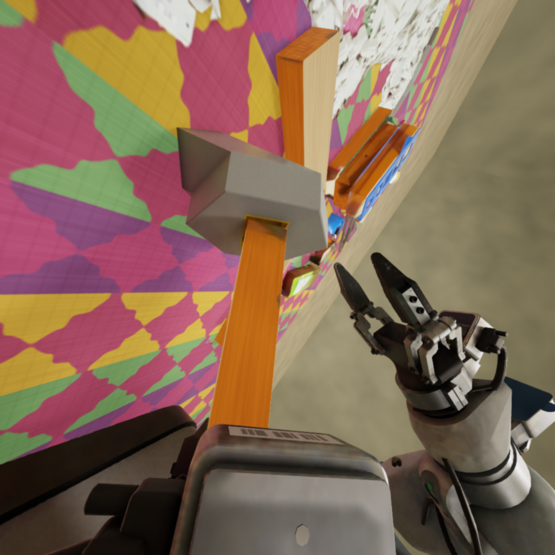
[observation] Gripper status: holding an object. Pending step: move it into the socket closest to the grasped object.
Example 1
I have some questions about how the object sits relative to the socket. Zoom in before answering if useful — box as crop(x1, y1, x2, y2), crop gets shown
crop(120, 200, 390, 470)
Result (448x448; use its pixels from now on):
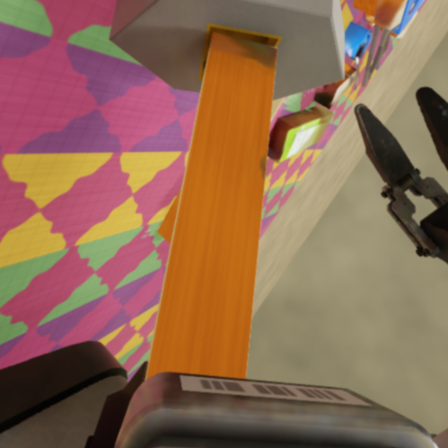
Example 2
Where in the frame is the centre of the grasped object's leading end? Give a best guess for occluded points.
(234, 72)
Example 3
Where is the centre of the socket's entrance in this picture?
(234, 61)
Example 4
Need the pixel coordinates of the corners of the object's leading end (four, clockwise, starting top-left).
(213, 30), (277, 46), (249, 103), (200, 93)
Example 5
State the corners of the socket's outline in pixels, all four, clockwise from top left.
(210, 26), (278, 39), (251, 86), (200, 78)
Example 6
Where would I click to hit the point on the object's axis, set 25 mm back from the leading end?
(229, 104)
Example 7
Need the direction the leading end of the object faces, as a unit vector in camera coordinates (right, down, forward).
[0.10, -0.90, 0.43]
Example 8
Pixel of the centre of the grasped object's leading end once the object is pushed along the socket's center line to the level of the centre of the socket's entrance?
(235, 61)
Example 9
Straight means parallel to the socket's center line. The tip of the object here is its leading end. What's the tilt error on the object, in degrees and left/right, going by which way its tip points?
3° right
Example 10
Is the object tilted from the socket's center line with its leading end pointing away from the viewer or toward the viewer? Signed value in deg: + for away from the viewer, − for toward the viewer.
9
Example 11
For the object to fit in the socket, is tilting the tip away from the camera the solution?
No
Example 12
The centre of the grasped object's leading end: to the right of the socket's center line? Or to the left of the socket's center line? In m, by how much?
0.0007 m right
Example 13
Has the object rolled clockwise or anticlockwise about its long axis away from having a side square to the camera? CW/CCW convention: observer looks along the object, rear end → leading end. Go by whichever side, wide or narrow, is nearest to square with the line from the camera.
Clockwise
